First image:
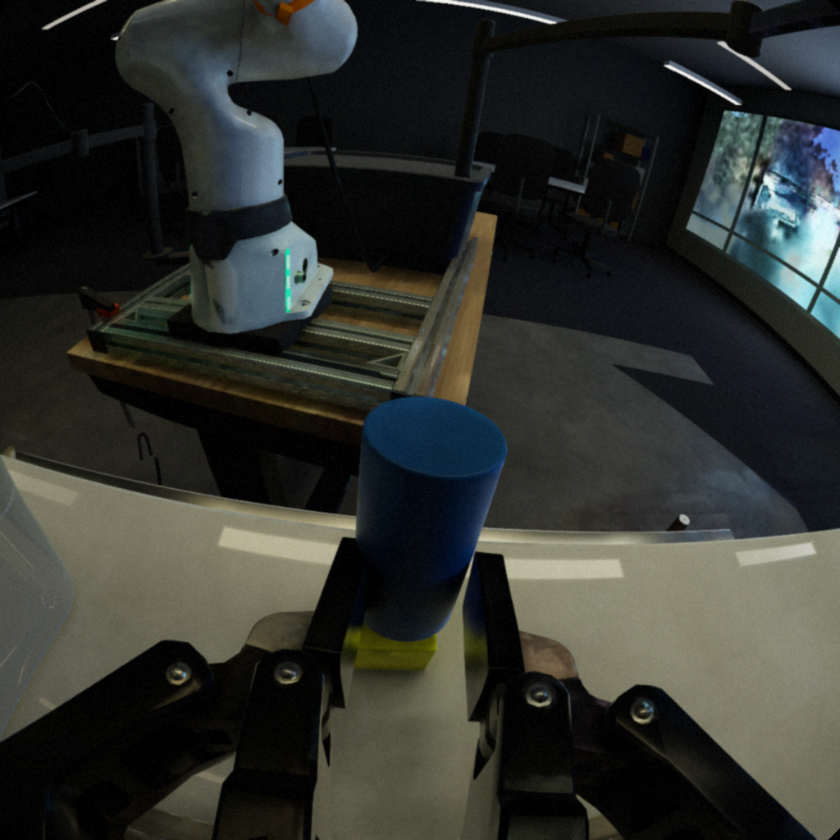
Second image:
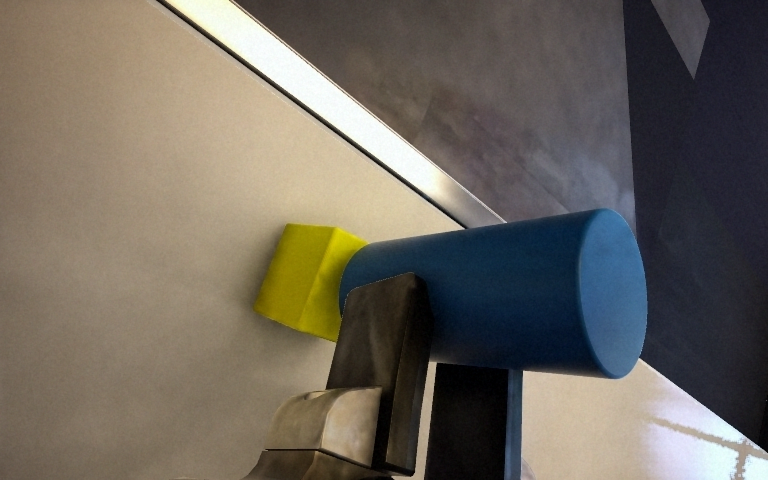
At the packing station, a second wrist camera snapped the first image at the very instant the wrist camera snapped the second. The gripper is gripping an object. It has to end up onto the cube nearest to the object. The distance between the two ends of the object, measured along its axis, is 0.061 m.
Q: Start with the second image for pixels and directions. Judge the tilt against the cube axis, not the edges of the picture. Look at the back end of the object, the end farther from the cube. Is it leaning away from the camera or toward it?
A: Away
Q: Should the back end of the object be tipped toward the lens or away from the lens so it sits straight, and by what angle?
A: Toward the lens, 3°
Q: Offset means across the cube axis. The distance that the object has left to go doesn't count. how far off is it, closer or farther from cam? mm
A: farther, 4 mm
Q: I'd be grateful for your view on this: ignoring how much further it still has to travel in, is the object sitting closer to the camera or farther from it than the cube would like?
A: farther
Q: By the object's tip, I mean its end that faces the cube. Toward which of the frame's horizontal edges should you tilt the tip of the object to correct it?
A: Toward the top edge
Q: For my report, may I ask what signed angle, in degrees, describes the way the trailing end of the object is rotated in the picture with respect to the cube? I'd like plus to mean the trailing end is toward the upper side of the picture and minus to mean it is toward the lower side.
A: +10°
